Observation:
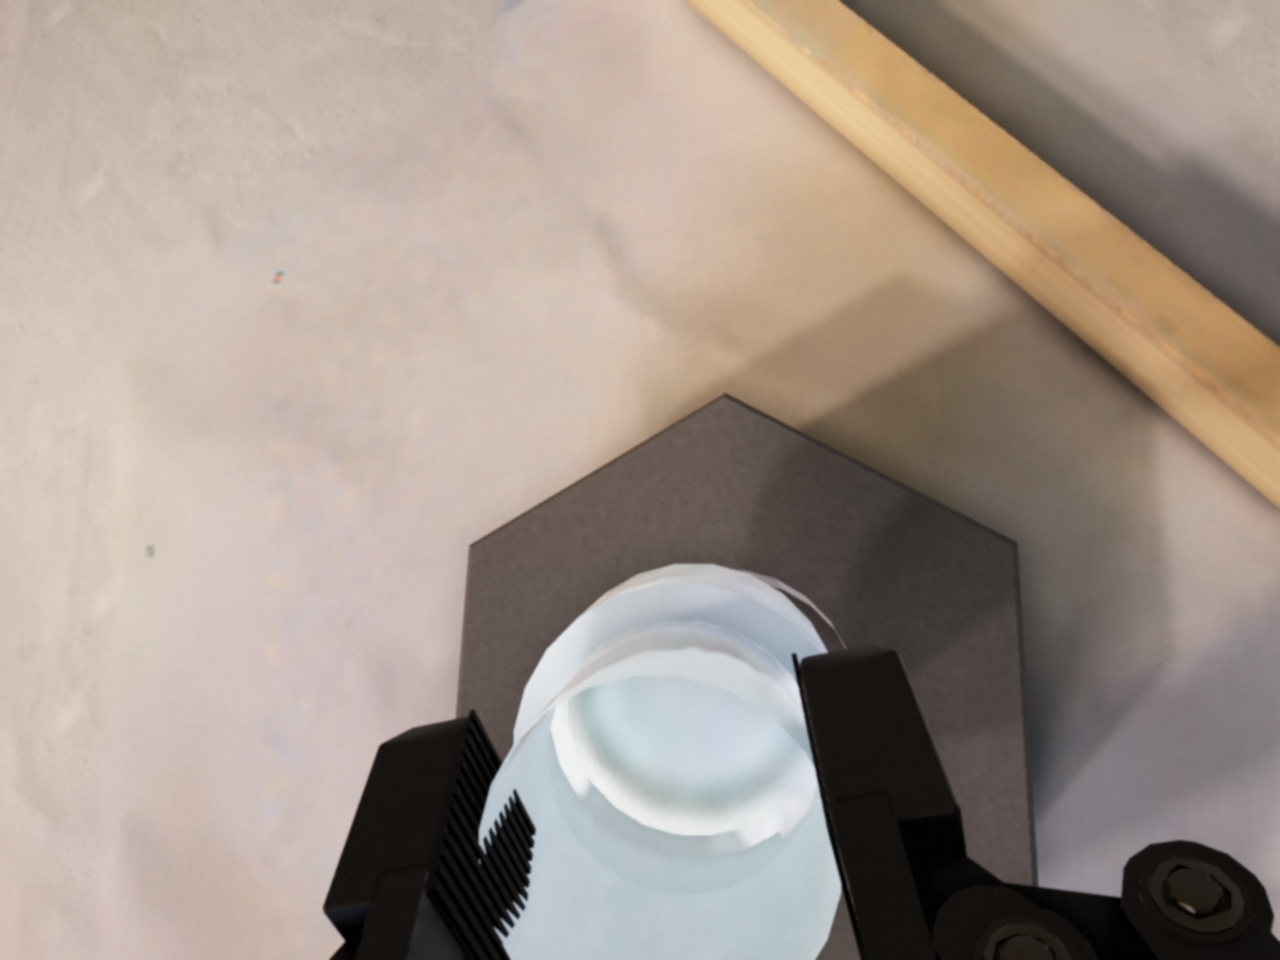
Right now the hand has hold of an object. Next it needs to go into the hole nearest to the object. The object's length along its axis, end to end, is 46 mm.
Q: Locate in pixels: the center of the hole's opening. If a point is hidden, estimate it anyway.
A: (720, 707)

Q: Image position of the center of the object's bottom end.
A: (693, 706)

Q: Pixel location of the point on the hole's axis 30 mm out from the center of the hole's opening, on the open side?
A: (682, 709)

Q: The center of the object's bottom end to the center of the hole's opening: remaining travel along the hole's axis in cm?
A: Can't tell exactly from nearly end-on: about 2.10 to 3.70 cm. A side view would settle it.

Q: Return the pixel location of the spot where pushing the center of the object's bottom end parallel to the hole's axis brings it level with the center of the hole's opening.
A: (721, 705)

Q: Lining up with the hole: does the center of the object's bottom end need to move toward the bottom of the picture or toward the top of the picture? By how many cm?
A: down, 0.02 cm

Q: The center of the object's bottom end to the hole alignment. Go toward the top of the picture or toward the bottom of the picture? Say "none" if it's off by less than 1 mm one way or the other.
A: none

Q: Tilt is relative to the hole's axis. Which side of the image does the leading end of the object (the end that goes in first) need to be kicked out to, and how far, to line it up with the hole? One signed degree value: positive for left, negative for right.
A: -6°

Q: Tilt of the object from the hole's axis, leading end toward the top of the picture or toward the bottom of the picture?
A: up

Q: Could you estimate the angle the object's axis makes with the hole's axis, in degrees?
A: 17 degrees
